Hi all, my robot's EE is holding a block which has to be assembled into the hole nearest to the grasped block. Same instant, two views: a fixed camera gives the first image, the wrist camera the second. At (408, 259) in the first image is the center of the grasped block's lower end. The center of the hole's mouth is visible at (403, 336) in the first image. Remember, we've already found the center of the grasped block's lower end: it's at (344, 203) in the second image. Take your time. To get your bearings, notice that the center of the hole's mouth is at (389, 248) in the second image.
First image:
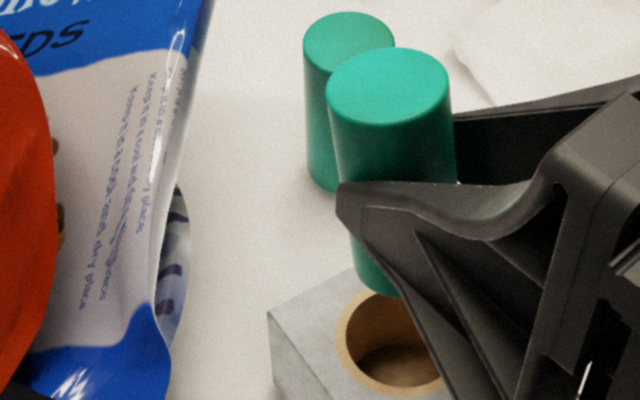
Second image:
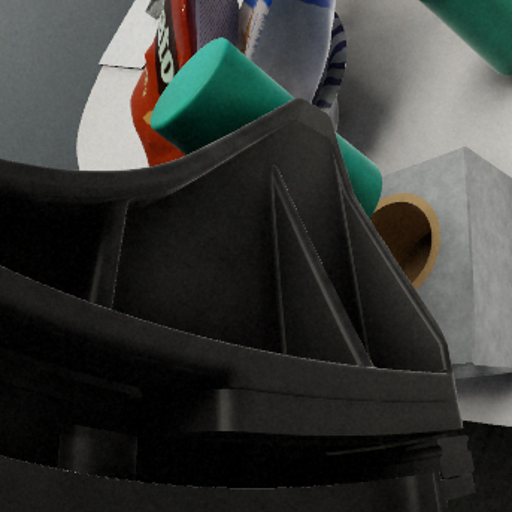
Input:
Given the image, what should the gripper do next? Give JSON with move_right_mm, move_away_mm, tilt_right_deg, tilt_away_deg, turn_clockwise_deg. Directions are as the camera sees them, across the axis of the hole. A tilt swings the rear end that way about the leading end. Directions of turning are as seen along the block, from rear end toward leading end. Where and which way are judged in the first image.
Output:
{"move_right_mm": 0.2, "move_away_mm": -7.2, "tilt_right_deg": 8, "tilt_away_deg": -7, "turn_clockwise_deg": 0}
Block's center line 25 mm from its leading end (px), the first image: (399, 191)
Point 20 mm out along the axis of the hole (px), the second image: (348, 231)
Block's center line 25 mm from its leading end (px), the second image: (283, 159)
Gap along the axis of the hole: 27 mm
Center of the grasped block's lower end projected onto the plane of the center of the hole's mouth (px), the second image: (400, 229)
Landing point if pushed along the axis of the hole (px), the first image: (404, 315)

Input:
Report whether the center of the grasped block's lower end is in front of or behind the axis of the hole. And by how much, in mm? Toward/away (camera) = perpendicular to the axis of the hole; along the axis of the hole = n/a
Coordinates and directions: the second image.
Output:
1 mm in front
